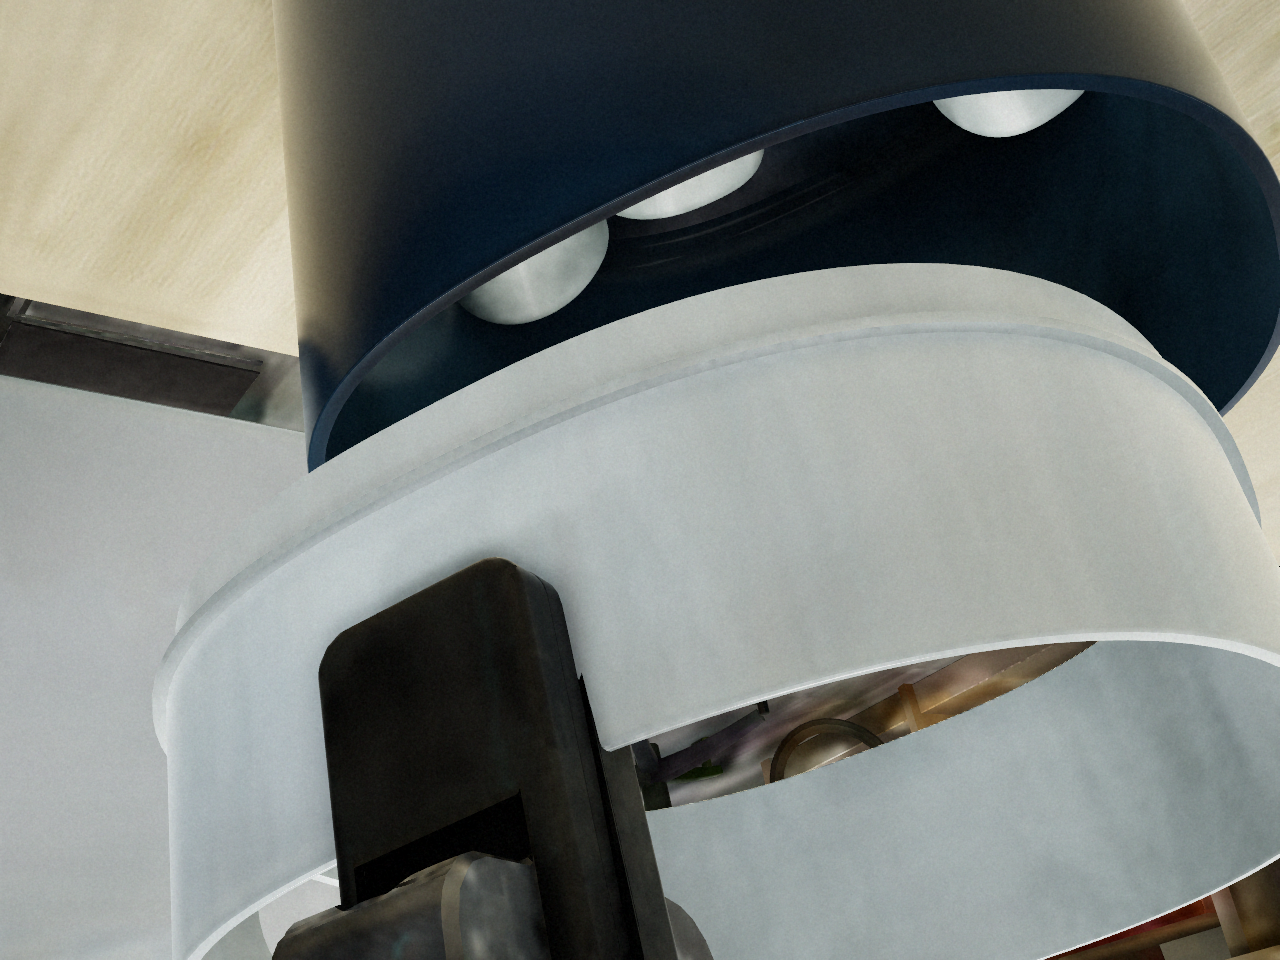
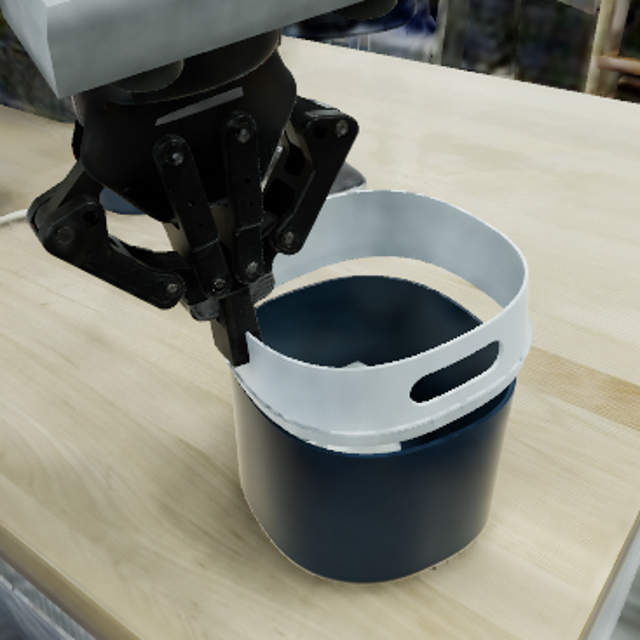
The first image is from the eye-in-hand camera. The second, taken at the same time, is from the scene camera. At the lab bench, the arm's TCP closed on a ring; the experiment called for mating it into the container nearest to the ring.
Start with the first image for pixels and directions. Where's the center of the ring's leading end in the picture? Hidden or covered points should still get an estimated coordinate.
(719, 620)
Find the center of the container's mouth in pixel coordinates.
(815, 437)
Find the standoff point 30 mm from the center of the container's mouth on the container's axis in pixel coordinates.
(872, 626)
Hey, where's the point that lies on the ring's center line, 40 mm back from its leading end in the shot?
(791, 914)
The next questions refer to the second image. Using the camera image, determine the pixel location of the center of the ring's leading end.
(368, 337)
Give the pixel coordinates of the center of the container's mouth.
(367, 352)
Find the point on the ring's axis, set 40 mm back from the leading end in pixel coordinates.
(363, 266)
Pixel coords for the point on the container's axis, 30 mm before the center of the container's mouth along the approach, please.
(369, 304)
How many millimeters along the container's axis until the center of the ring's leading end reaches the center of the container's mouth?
25.9 mm
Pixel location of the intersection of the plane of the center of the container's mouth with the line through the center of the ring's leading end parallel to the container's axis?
(366, 379)
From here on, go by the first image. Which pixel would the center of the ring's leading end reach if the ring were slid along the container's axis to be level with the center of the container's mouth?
(678, 454)
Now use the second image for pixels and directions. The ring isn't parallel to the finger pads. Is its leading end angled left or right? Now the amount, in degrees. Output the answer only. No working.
left, 2 deg
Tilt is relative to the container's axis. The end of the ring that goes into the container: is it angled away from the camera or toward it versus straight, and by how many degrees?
Away from the camera, 2°
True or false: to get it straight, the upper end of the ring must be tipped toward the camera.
False
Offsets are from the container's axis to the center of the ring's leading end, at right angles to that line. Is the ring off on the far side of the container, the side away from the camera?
No
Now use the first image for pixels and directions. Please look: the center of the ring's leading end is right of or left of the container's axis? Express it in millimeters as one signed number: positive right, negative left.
-19.7
